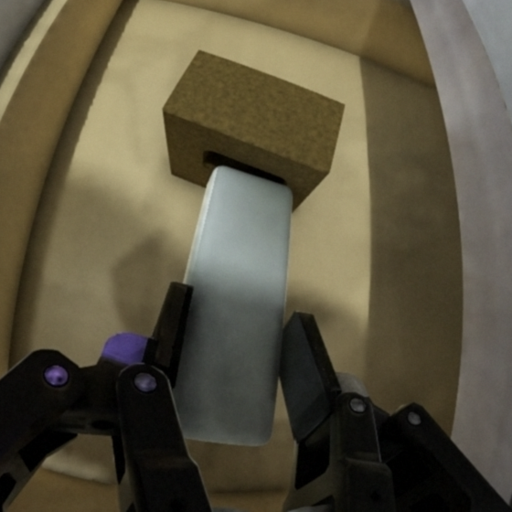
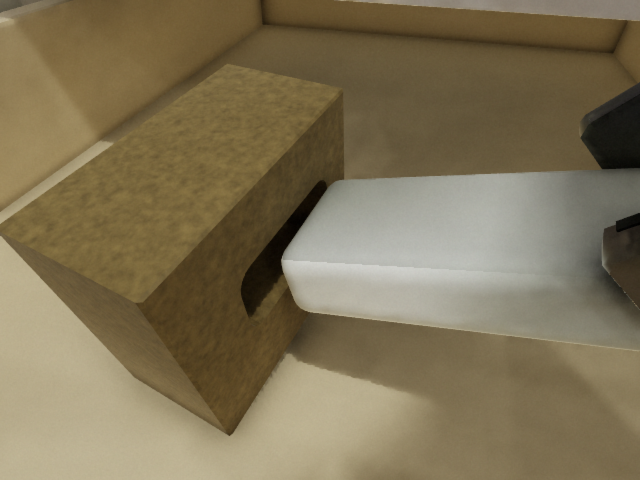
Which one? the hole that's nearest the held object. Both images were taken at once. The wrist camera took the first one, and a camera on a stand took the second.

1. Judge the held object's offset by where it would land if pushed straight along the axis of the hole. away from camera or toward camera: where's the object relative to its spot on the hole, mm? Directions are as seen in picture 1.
toward camera, 0.9 mm
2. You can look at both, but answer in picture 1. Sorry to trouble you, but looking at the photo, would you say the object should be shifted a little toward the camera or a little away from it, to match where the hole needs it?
away
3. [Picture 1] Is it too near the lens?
Yes
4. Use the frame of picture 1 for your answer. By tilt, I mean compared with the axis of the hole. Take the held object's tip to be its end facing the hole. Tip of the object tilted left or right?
Left
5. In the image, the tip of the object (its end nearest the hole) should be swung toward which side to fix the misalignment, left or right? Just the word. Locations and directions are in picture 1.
right
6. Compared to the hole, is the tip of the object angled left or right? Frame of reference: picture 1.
Left.
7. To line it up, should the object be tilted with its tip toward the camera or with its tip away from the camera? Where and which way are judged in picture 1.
Tilt it 15° with its tip toward the camera.
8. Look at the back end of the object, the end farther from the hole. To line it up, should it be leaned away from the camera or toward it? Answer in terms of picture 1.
Away
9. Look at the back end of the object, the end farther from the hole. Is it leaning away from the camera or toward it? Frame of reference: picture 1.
Toward it
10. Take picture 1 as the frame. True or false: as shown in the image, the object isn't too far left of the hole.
True
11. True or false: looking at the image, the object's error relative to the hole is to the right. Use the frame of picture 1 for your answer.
True
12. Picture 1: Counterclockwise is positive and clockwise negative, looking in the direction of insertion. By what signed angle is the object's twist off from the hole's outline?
-7°
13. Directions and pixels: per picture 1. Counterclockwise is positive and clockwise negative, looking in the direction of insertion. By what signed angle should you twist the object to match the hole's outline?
+7°
